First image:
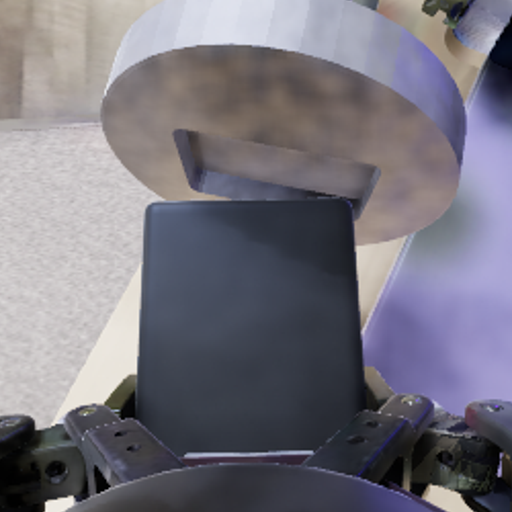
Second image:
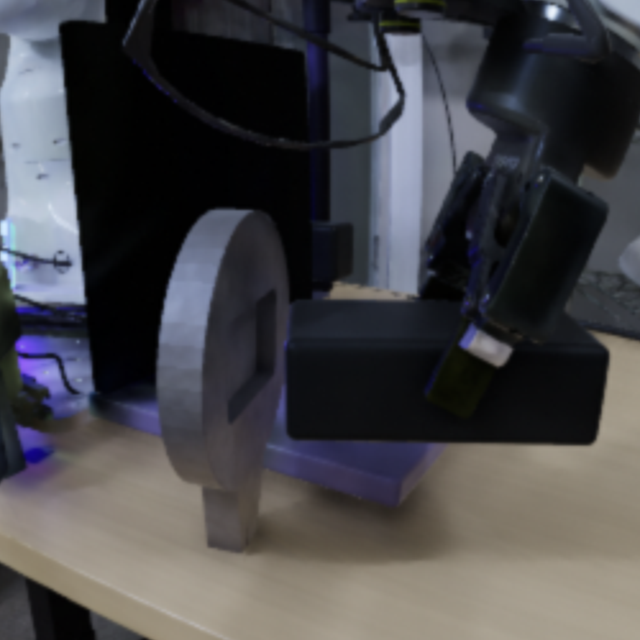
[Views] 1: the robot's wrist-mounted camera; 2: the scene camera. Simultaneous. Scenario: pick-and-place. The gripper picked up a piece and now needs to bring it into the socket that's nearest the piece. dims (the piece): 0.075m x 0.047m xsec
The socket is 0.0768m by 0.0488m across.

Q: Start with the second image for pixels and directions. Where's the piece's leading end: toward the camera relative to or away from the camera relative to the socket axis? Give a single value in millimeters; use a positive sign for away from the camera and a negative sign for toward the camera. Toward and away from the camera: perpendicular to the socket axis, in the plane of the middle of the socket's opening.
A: -5.0
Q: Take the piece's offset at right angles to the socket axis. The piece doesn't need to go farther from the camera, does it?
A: Yes, it does.
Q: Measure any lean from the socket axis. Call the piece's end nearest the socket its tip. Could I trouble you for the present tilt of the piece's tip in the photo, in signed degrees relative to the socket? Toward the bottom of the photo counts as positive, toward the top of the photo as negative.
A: +6°
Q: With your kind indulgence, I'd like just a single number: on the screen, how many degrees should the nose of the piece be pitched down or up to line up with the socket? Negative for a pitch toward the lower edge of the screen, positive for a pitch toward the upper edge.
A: +6°
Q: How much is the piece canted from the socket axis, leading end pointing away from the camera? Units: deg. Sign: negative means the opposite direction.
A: -11
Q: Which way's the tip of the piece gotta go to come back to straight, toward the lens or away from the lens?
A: Away
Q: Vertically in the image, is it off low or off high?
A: Low
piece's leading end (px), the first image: (249, 223)
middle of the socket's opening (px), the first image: (274, 180)
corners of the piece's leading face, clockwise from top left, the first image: (146, 198), (350, 194), (332, 243), (170, 246)
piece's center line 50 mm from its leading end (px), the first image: (251, 346)
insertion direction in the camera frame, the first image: [0.21, -0.96, 0.19]
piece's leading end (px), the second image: (288, 364)
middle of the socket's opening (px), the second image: (254, 351)
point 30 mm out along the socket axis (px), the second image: (314, 358)
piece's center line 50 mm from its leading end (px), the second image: (392, 366)
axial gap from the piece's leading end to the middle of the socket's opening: 18.8 mm
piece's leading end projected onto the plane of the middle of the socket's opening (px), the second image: (250, 360)
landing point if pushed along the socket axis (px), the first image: (259, 180)
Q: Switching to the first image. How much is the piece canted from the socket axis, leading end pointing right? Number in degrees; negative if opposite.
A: -13
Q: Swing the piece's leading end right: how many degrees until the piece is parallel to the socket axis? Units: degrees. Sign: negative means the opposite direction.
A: 13
